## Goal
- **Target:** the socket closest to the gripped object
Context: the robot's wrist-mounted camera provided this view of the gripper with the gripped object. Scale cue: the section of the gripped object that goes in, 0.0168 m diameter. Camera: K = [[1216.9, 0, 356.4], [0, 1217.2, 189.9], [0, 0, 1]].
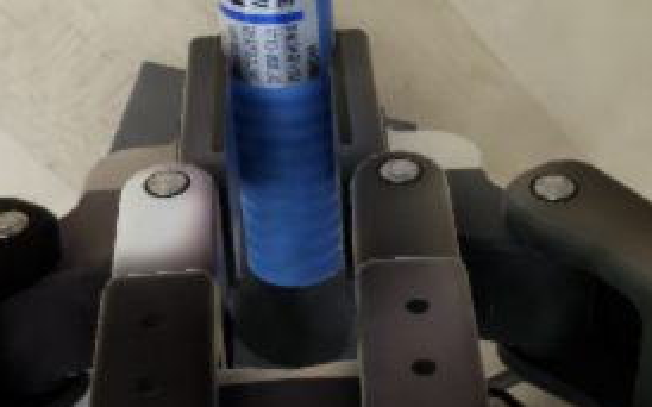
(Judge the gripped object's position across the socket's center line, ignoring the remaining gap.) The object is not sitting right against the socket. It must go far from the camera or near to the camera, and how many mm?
Near to the camera, by 7.7 mm.

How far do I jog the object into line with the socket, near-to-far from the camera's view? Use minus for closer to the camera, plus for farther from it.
-7.7 mm

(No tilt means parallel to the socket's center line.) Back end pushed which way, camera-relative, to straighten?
Toward the camera.

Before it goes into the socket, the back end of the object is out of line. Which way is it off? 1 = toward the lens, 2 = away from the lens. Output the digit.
2

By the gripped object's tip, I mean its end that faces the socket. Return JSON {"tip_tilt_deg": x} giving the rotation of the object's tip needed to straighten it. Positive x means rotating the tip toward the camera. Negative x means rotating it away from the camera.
{"tip_tilt_deg": -9}

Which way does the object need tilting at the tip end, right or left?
Left

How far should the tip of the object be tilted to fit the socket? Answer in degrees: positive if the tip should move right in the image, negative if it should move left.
-16°

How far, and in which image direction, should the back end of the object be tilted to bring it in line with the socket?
16° to the right

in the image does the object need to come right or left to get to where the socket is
right

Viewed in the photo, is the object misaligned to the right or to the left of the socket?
Left
